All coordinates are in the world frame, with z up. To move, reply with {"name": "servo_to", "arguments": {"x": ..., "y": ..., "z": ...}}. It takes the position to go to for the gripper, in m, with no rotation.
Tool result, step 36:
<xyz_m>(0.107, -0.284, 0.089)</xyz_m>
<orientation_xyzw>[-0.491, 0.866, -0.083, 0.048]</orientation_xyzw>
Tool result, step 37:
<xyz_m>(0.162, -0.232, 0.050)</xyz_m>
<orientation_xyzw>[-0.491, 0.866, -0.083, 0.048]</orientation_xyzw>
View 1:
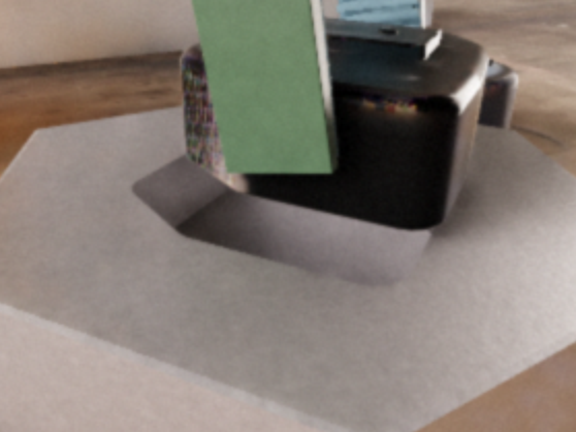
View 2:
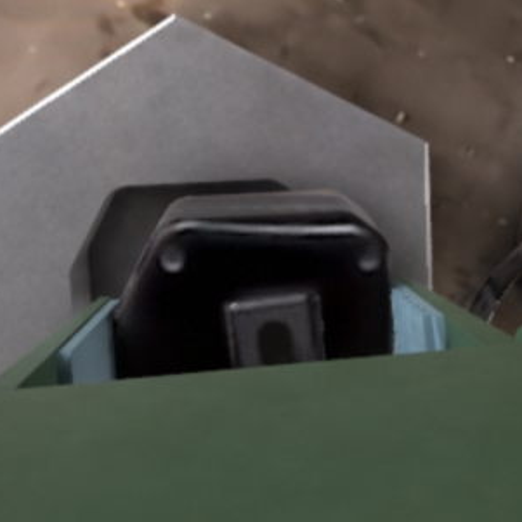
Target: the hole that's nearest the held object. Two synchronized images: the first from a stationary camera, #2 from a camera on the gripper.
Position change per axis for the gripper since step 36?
(0.055, 0.052, -0.039)

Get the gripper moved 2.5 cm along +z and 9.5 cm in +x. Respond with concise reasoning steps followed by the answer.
Now at (0.162, -0.232, 0.050)
Move by (0.095, 0.000, 0.025)
x: 0.162 + 0.095 = 0.257
y: -0.232 + 0.000 = -0.232
z: 0.050 + 0.025 = 0.075
=> {"name": "servo_to", "arguments": {"x": 0.257, "y": -0.232, "z": 0.075}}
